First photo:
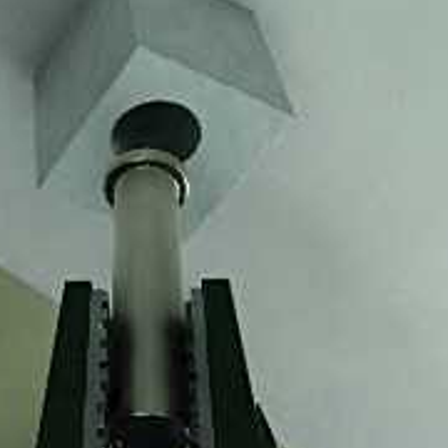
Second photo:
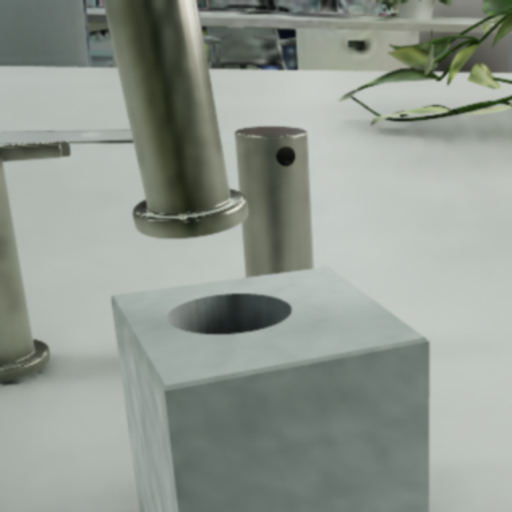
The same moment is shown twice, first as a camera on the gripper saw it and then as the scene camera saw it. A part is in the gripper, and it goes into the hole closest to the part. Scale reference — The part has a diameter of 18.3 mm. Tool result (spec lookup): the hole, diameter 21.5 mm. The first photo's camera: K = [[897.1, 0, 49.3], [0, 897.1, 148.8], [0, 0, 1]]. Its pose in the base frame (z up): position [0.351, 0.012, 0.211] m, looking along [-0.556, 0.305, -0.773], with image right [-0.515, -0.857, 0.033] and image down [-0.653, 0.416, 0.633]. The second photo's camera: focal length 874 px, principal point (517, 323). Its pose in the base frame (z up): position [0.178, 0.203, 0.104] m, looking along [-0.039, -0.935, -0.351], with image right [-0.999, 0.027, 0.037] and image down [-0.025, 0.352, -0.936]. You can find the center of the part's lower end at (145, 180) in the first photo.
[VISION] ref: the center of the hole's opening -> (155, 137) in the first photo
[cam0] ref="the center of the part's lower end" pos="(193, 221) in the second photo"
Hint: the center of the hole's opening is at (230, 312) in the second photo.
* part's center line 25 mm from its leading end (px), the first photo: (146, 263)
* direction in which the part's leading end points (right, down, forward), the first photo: [0.07, -0.62, 0.78]
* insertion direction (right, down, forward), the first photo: [-0.03, -0.63, 0.77]
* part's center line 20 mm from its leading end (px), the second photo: (170, 103)
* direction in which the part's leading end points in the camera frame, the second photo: [0.02, 0.90, 0.43]
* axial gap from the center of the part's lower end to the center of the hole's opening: 17.4 mm
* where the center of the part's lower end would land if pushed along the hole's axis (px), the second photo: (202, 317)
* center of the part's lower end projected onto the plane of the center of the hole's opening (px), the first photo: (137, 130)
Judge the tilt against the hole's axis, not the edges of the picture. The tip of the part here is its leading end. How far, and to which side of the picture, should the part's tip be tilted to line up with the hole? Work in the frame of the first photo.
6° to the left
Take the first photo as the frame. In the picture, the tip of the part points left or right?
right
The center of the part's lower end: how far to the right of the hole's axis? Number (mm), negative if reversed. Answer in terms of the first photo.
-4.0
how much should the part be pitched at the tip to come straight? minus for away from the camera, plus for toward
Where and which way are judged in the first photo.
+2°
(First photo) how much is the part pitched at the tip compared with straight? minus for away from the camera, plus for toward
-2°
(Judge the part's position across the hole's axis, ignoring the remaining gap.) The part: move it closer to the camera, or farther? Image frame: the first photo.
Farther
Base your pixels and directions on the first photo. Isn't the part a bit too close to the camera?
Yes
